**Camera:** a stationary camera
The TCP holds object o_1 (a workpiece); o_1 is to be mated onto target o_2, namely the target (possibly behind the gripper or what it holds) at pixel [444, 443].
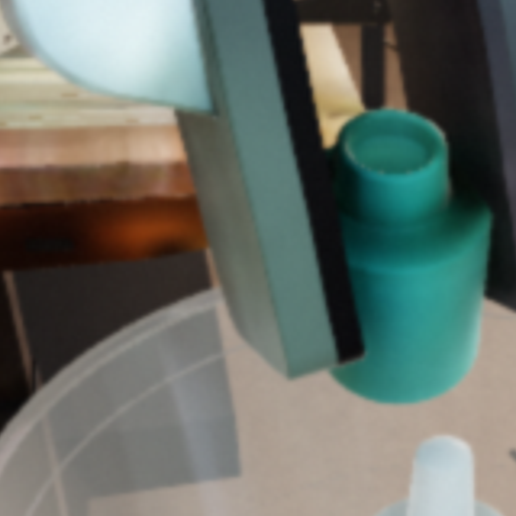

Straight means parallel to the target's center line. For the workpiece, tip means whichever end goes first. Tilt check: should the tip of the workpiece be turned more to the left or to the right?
left

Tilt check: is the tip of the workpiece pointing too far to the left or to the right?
right

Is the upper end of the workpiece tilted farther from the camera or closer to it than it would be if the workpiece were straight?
closer

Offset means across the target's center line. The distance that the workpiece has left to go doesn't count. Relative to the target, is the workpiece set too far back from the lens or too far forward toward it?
Too far back from the lens, 7.5 mm.

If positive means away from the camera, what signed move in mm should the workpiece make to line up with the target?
-7.5 mm

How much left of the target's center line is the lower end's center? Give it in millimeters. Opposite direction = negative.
5.3
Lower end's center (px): [398, 341]
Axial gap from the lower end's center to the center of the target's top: 7.9 mm
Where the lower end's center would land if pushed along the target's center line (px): [396, 399]
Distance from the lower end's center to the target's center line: 9.2 mm
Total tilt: 13 degrees
